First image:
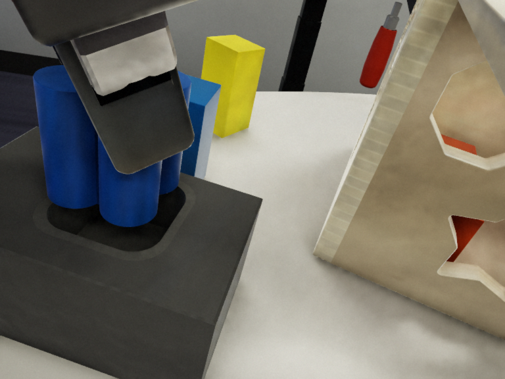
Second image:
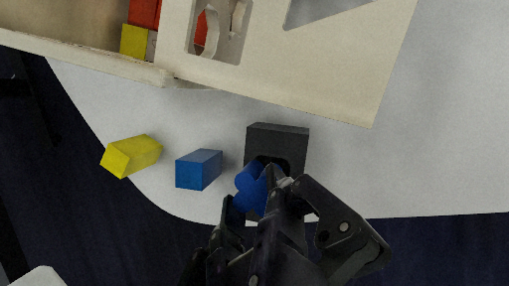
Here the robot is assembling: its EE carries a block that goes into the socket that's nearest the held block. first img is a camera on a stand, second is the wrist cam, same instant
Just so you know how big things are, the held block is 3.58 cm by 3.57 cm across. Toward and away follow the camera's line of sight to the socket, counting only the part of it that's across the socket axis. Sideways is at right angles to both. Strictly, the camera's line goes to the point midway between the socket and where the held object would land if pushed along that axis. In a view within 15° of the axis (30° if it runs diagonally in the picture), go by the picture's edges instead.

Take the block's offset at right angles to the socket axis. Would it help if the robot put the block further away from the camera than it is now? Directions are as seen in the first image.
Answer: No
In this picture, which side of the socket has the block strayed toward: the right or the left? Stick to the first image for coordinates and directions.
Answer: It has strayed toward the left.
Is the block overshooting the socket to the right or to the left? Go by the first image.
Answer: left
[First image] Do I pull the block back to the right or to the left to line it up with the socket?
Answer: right
